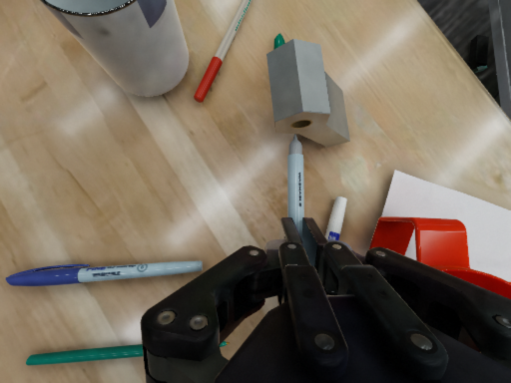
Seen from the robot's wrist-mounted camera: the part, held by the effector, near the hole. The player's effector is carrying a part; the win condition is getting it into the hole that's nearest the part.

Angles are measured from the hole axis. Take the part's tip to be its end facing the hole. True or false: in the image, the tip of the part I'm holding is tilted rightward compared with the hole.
True
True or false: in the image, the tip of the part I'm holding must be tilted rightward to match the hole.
False
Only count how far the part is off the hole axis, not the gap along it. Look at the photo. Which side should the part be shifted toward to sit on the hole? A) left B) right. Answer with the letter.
B
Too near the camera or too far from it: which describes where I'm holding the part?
Too far from it.
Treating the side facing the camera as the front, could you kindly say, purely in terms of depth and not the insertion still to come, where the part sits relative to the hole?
Behind it
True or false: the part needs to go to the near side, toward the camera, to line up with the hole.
True
